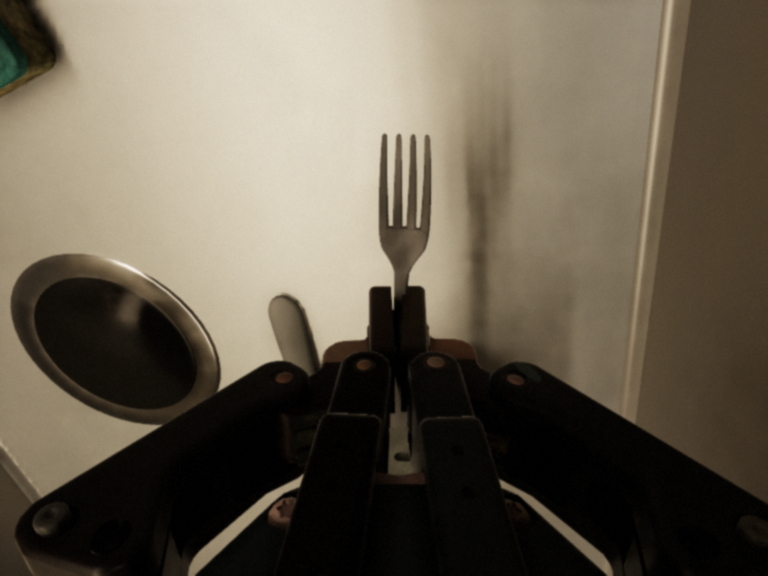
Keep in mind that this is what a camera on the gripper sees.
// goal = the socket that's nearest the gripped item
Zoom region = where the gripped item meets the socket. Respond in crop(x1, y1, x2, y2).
crop(350, 390, 450, 490)
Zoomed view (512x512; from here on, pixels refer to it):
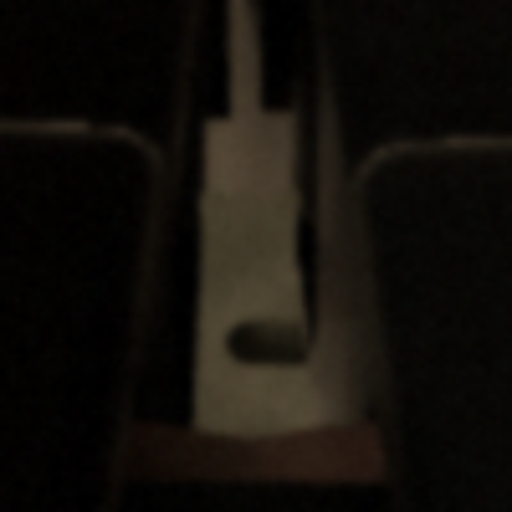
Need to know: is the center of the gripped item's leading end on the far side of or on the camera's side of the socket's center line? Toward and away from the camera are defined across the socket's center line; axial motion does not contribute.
far side
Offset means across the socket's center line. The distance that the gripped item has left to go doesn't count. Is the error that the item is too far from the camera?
Yes
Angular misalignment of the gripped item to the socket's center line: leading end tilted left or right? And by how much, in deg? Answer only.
left, 10°
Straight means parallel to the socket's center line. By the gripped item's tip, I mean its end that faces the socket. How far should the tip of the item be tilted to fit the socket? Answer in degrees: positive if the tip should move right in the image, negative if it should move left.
+10°
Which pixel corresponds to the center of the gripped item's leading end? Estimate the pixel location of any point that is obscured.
[249, 190]
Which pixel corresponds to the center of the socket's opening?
[280, 342]
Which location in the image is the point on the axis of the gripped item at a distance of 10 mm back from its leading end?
[252, 76]
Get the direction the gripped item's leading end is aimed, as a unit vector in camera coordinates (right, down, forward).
[0.00, 0.89, 0.46]
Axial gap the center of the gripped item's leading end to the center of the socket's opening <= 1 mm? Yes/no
no
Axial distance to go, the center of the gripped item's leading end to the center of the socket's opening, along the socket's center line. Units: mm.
12.2 mm
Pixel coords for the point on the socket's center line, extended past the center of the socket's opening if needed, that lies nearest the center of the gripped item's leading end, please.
[256, 220]
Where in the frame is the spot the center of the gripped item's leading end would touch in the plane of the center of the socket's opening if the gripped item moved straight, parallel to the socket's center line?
[274, 311]
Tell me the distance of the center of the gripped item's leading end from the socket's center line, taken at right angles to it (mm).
2.9 mm
